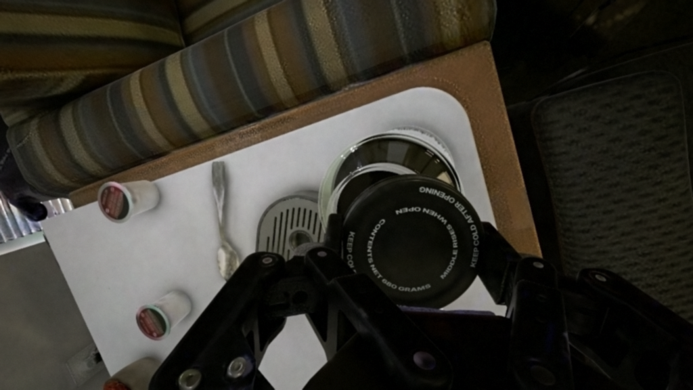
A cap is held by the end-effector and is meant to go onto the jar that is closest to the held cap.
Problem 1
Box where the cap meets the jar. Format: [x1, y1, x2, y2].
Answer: [270, 50, 610, 390]
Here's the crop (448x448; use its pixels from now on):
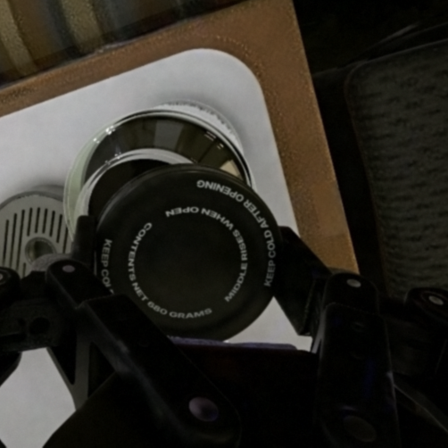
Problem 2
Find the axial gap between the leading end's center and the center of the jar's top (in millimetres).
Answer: 13.8 mm
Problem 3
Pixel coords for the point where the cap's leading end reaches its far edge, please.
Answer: (155, 334)
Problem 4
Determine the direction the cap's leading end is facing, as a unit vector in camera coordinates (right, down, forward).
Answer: [0.00, -0.23, 0.97]
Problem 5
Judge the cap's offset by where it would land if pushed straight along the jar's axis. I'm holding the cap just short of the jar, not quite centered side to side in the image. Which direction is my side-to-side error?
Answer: Rightward.
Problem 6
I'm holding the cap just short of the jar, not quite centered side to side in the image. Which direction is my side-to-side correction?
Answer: Leftward.
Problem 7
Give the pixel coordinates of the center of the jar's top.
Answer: (145, 228)
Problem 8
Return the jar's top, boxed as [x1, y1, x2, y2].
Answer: [74, 154, 223, 297]
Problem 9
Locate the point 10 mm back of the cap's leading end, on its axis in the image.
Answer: (188, 265)
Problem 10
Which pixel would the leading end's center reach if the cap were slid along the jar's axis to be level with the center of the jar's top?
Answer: (185, 241)
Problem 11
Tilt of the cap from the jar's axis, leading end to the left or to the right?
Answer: left
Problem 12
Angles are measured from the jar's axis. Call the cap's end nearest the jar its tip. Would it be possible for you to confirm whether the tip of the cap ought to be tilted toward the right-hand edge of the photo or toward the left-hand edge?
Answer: It ought to be tilted toward the right-hand edge.
